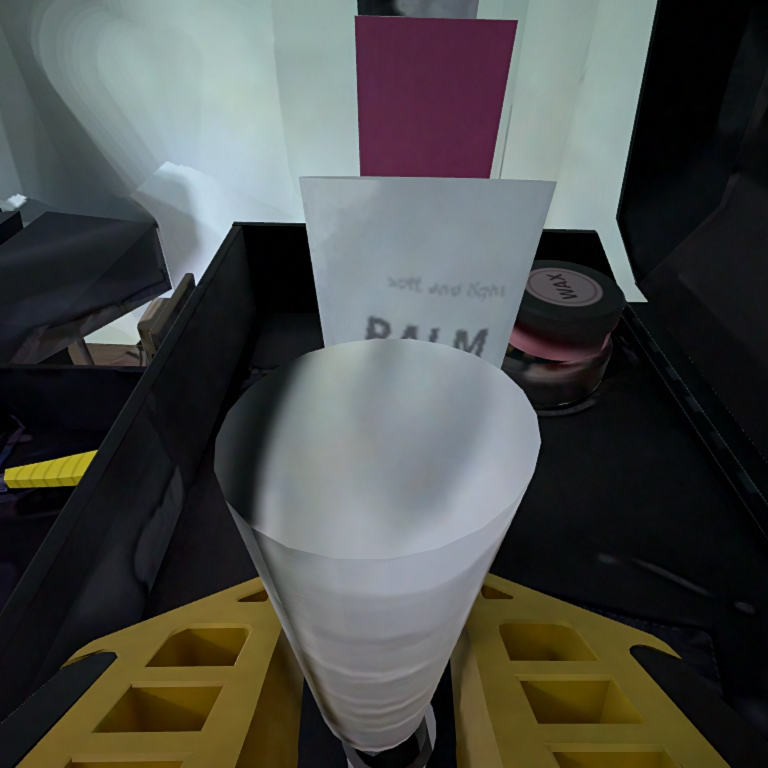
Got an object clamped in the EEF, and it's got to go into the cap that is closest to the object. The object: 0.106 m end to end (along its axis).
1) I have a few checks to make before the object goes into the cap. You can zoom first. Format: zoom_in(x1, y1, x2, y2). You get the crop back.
zoom_in(230, 498, 500, 768)
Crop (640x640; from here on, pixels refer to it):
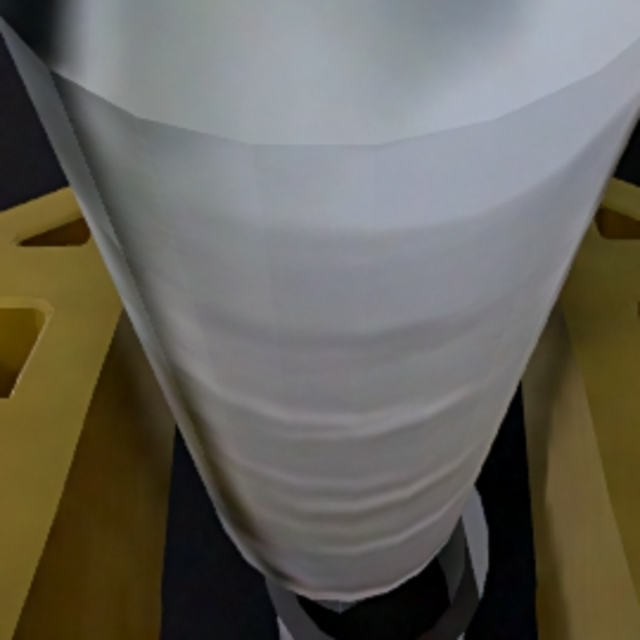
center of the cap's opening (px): (374, 540)
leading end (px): (337, 509)
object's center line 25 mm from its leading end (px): (339, 433)
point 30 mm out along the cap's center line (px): (383, 428)
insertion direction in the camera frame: [-0.02, 0.77, 0.64]
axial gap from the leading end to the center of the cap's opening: 3.0 mm
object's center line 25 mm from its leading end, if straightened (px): (338, 414)
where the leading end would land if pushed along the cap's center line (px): (337, 519)

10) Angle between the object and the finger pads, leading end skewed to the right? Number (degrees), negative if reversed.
-1

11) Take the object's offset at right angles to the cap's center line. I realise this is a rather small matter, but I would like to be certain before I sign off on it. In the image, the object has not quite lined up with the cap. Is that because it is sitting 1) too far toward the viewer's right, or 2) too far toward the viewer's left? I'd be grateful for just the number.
2

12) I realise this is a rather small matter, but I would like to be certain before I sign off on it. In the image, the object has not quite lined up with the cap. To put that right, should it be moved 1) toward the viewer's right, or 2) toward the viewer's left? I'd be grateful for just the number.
1

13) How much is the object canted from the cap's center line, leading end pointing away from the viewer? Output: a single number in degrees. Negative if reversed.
4

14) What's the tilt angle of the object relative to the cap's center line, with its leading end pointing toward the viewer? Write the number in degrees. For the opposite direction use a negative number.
-4

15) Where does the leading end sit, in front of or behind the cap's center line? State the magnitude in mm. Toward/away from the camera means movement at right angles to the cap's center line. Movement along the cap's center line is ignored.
1.6 mm behind

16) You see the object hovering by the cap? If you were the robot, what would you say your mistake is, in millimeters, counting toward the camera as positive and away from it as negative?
-1.6 mm

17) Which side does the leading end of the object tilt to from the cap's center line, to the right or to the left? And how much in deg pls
0°

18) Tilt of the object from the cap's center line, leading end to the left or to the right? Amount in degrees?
0°
